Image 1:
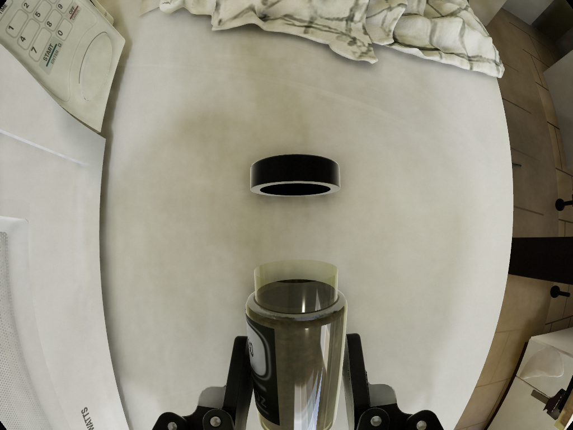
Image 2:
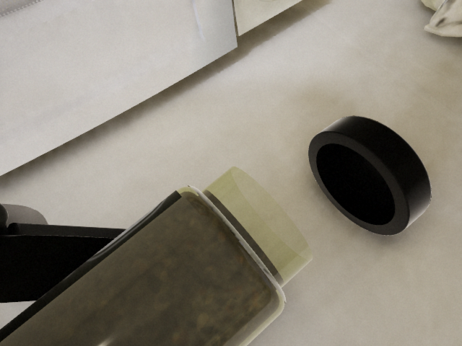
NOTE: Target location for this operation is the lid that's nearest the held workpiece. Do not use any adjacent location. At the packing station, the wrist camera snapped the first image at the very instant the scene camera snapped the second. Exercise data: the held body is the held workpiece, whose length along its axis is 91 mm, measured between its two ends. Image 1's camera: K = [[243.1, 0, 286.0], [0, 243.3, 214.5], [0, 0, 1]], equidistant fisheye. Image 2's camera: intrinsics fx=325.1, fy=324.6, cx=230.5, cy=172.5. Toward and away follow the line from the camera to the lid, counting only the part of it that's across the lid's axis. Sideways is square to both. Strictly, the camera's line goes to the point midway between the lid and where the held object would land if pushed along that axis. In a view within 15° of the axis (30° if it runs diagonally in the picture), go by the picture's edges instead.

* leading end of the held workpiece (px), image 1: (296, 269)
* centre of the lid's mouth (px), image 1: (295, 190)
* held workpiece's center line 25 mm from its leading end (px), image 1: (296, 322)
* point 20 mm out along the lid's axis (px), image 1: (295, 230)
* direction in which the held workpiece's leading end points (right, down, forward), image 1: [-0.02, -1.00, -0.05]
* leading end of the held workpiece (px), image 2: (268, 213)
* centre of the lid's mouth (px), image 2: (351, 185)
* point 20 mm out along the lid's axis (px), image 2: (310, 216)
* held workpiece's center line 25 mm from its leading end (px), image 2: (201, 271)
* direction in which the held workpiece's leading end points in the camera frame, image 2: [0.77, -0.62, 0.17]
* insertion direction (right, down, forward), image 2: [0.80, -0.54, 0.26]
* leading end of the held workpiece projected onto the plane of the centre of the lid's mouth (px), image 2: (356, 148)
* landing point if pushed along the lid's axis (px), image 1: (295, 182)

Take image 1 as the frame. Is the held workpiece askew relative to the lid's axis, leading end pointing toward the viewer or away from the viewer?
toward

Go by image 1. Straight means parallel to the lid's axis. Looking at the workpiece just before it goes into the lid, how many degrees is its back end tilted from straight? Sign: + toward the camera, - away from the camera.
-7°

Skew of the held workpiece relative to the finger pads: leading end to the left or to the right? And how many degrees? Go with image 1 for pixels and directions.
1° right

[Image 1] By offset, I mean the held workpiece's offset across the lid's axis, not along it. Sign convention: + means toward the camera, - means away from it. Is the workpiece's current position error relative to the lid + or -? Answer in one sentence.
The error is +.

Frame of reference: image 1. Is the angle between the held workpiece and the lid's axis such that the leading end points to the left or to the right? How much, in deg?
0°
